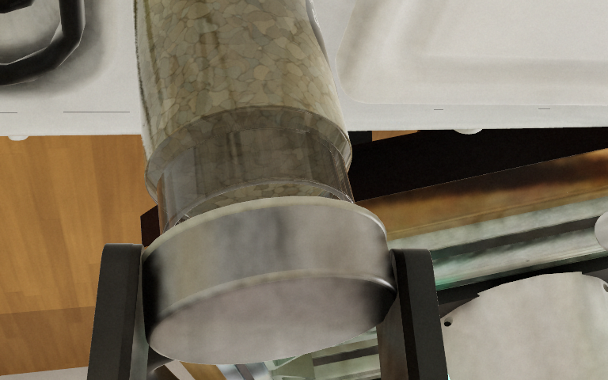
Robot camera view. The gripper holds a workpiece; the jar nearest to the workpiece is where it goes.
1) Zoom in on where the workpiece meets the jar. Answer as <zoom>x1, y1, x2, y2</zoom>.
<zoom>60, 30, 400, 370</zoom>
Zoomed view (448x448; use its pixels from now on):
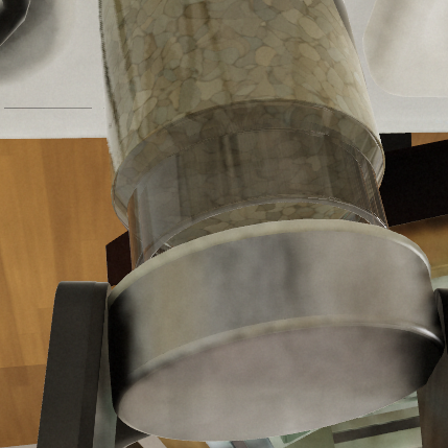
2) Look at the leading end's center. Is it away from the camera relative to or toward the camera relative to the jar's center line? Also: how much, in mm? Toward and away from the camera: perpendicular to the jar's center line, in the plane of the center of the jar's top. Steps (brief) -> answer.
Leading end at (269, 297), jar at (265, 269)
Gap along the axis ≈ 7.3 mm
Pushed straight on, it lands at (261, 252)
Its miss has a component of 17.2 px toward the camera
Scale that way ≈ 3.35 px/mm
Offset = 17.2 / 3.35 = 5.1 mm
Answer: toward, 5.1 mm
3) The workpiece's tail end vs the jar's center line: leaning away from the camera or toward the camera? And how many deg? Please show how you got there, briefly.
Leading end at (269, 297)
10 mm back along its center line: (280, 364)
If it were straight, that would be at (280, 363)
The difference has a component of 1.8 px away from the camera
At about 2.94 px/mm, that's 1.8 / 2.94 = 0.6 mm
Its tail end leans asin(0.6 / 10) = 3° that way, so its leading end points toward the camera
Answer: away, 3°
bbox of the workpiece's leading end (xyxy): [102, 215, 428, 358]
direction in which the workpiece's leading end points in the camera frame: [-0.17, -0.86, 0.47]
